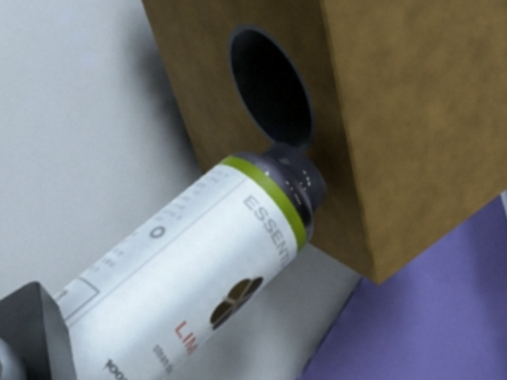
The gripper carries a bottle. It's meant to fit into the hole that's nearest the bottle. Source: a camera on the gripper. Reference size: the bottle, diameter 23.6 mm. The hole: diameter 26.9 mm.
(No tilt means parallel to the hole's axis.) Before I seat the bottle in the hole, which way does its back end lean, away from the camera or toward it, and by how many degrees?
Toward the camera, by 2 degrees.
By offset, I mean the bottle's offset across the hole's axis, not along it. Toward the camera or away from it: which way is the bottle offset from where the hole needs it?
Toward
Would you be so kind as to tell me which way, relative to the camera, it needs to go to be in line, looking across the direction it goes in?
Away from the camera
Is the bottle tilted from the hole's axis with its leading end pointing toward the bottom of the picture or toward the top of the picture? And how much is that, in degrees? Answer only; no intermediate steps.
Up, 8 deg
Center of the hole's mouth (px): [269, 91]
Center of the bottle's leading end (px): [298, 174]
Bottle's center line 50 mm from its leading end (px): [105, 342]
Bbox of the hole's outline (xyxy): [231, 29, 311, 148]
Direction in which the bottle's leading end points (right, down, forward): [0.68, -0.62, 0.40]
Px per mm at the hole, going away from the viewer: 2.2
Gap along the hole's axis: 6.0 mm
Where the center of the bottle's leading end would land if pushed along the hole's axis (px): [320, 160]
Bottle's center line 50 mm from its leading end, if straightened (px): [80, 309]
